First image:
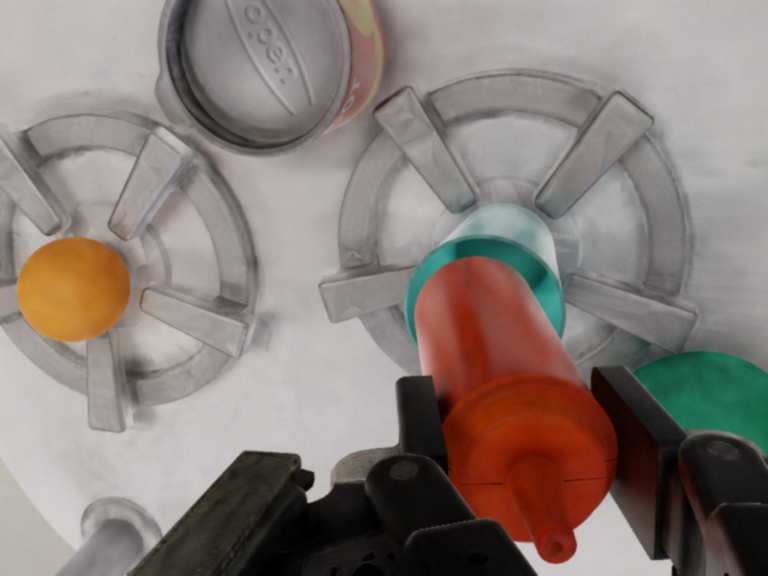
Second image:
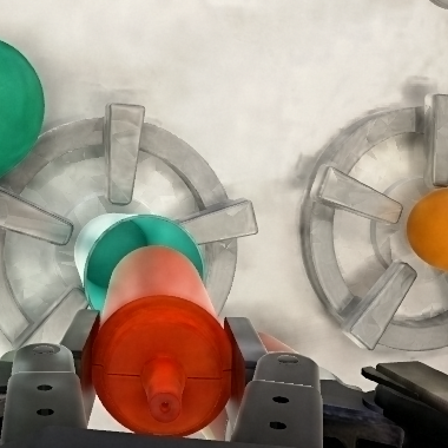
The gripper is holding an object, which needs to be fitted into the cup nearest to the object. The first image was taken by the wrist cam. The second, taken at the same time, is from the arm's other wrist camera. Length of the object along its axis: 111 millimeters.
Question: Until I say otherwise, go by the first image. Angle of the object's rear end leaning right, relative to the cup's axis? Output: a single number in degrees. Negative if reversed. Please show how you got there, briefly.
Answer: Leading end at [474, 313]
50 mm back along its center line: [499, 385]
If it were straight, that would be at [448, 387]
The difference has a component of 47.8 px right
At about 4.39 px/mm, that's 47.8 / 4.39 = 10.9 mm
Its rear end leans asin(10.9 / 50) = 13° that way, so its leading end points left
Final answer: 13

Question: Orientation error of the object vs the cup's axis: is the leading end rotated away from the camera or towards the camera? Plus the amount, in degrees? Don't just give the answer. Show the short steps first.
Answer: Leading end at [474, 313]
50 mm back along its center line: [499, 385]
If it were straight, that would be at [448, 387]
The difference has a component of 16.9 px towards the camera
At about 3.92 px/mm, that's 16.9 / 3.92 = 4.3 mm
Its rear end leans asin(4.3 / 50) = 5° that way, so its leading end points away from the camera
Final answer: Away, 5°

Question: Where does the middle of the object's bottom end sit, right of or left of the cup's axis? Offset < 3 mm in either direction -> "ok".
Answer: ok

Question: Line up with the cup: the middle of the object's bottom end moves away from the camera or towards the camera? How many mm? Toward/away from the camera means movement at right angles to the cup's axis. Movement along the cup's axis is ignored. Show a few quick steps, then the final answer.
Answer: The first image: leading end at [474, 313], cup at [483, 313]
The second image: leading end at [155, 291], cup at [145, 277]
Let g be the gap along the axis, d the offset away from the first image's camera, and s the offset to the right in the first image
s ≈ -2.3 mm
In the first image it looks 0.9 mm out along the axis: 0.36 g + 0.93 d + 0.01 s = 0.9
In the second image it looks 6.0 mm out along the axis: 0.3 g - 0.3 d - 0.91 s = 6.0
Solving: g = 10.1 mm, d = -2.9 mm
Final answer: Away, 2.9 mm
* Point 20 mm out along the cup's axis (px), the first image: [474, 338]
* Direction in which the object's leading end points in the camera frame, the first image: [-0.01, -0.30, 0.95]
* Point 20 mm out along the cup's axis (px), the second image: [159, 287]
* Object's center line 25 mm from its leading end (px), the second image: [156, 308]
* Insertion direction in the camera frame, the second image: [-0.17, -0.01, 0.99]
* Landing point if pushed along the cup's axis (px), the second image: [148, 286]
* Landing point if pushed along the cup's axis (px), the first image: [478, 302]
